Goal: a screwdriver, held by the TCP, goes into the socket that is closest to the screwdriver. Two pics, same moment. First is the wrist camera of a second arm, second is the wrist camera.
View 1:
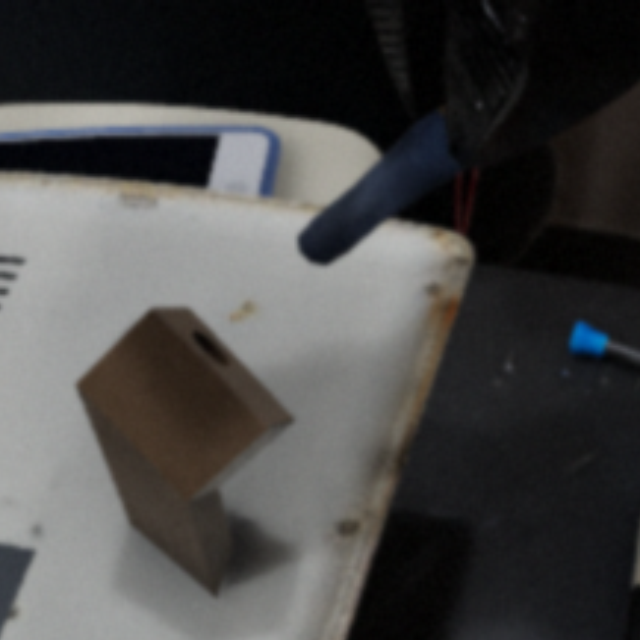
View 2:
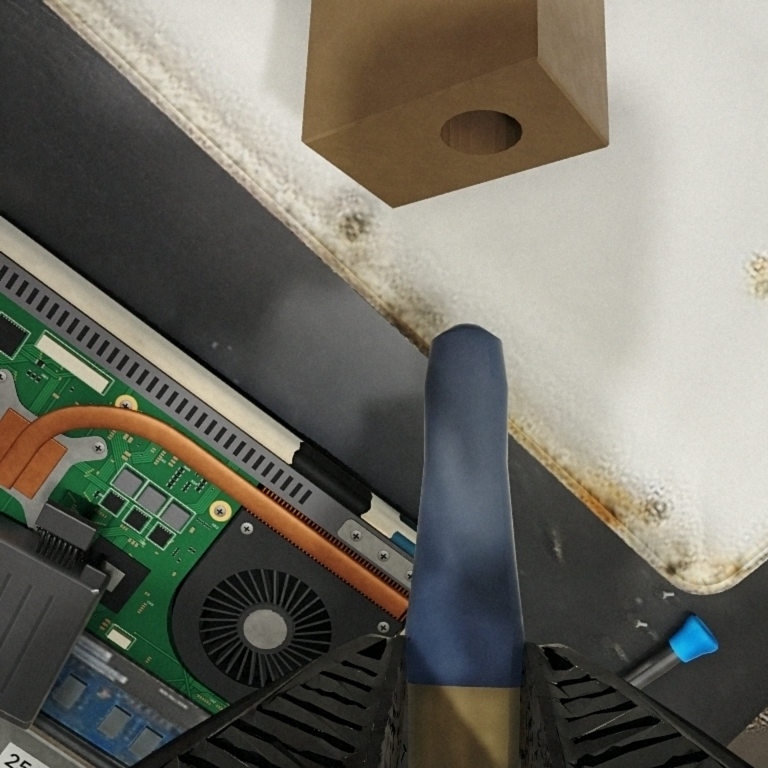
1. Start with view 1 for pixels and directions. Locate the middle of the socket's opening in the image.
(211, 348)
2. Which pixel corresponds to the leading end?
(305, 256)
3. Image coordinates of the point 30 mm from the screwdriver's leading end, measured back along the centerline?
(408, 171)
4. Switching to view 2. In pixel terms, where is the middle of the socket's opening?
(481, 133)
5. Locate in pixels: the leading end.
(466, 328)
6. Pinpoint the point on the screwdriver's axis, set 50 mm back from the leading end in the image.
(463, 737)
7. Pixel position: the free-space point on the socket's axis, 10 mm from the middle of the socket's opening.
(480, 195)
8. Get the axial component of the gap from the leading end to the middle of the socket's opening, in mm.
31.5 mm
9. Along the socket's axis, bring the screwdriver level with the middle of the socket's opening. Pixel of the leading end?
(469, 118)
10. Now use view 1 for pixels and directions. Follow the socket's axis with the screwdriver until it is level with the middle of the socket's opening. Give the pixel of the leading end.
(204, 347)
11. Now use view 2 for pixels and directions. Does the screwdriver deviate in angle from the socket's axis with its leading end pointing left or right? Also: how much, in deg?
0 deg
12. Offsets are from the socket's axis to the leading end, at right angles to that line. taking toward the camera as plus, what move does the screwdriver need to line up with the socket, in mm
-3.9 mm
